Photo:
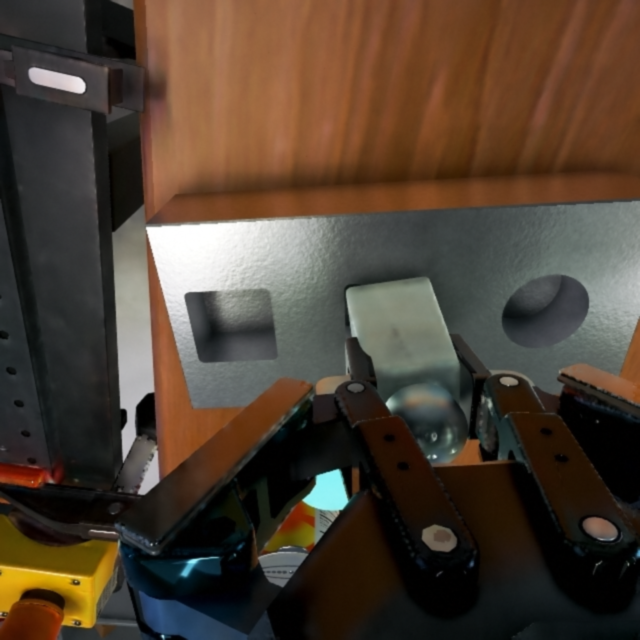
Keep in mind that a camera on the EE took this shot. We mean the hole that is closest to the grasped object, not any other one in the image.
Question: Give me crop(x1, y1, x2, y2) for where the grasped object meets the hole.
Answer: crop(210, 190, 550, 530)
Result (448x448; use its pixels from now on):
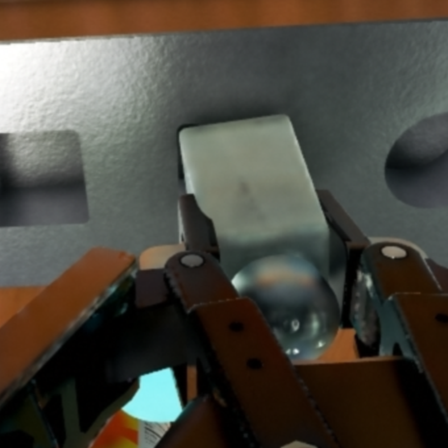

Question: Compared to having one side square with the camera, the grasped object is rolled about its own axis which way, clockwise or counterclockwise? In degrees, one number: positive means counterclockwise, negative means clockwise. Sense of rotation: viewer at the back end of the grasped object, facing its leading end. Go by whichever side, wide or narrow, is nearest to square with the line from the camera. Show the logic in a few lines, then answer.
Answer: Across its leading end, its midline runs from (184, 174) to (290, 159)
Square to the camera, that would run from (186, 182) to (289, 151)
So it's rolled about 10° clockwise
=> -10

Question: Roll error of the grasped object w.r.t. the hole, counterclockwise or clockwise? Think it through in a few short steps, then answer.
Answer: Across its leading end, its midline runs from (184, 174) to (290, 159)
Matched to the hole, that would run from (183, 170) to (290, 164)
So it's rolled about 5° counterclockwise
=> counterclockwise

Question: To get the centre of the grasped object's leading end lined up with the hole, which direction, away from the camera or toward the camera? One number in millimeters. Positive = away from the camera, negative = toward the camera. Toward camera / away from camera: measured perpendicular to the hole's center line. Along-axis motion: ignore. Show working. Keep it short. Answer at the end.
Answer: Leading end at (236, 167), hole at (233, 171)
Gap along the axis ≈ 2.7 mm
Pushed straight in, it lands at (235, 163)
Its miss has a component of 7.8 px toward the camera
Scale that way ≈ 2.56 px/mm
Offset = 7.8 / 2.56 = 3.0 mm
=> 3.0

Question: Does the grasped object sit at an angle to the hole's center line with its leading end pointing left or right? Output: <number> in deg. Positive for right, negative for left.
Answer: -1

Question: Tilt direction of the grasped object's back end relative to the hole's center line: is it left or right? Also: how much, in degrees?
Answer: right, 1°

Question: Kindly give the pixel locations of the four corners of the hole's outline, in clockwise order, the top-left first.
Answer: (176, 124), (293, 118), (285, 214), (179, 219)

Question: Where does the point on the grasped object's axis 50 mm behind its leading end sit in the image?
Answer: (266, 263)

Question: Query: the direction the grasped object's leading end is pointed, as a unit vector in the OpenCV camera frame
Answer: [-0.02, -0.50, 0.86]

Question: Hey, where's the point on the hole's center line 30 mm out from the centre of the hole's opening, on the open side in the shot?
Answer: (246, 223)

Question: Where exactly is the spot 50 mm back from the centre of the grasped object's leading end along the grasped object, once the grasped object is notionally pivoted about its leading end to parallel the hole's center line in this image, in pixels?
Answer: (261, 265)
